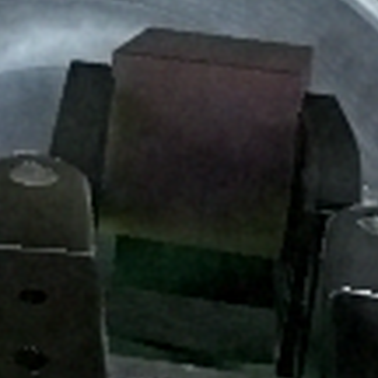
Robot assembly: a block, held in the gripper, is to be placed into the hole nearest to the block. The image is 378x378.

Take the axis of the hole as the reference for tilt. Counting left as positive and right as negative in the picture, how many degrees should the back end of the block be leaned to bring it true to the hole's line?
-3°
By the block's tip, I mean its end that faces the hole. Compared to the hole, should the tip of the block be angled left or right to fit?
Left.
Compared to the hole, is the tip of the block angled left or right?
Right.
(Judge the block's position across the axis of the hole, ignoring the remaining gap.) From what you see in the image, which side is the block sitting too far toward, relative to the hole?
The left
